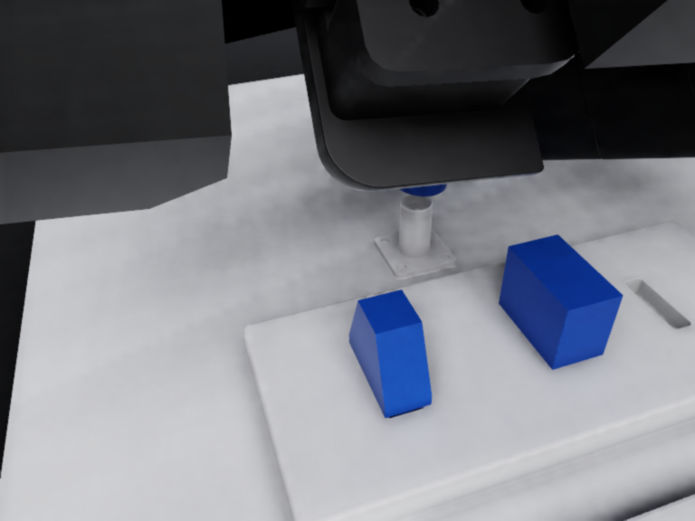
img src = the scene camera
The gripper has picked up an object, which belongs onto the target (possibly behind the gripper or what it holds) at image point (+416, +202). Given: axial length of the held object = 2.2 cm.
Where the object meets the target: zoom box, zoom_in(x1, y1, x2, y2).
zoom_in(370, 120, 470, 220)
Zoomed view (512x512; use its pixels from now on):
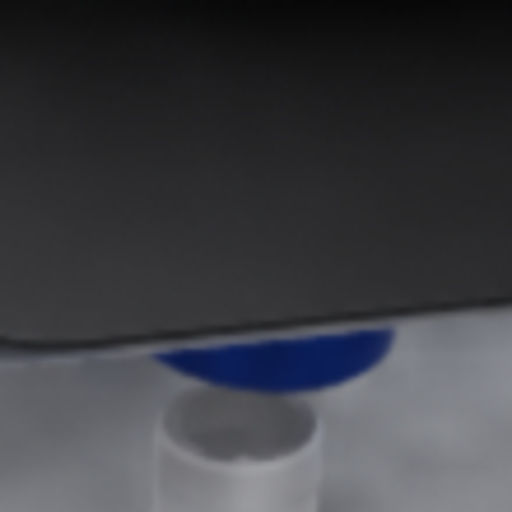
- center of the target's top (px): (239, 420)
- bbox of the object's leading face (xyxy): [114, 250, 393, 398]
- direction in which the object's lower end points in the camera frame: [-0.06, 0.78, 0.62]
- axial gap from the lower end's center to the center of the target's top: 3 mm
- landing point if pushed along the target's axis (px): (251, 369)
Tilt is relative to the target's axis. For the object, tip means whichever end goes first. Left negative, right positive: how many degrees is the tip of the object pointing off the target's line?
-5.1°
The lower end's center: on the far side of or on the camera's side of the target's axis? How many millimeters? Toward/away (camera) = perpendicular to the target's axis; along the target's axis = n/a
5 mm to the far side
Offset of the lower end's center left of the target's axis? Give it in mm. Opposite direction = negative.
0
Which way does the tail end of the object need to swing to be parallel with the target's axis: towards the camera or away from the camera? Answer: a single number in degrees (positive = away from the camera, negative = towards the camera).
0.1
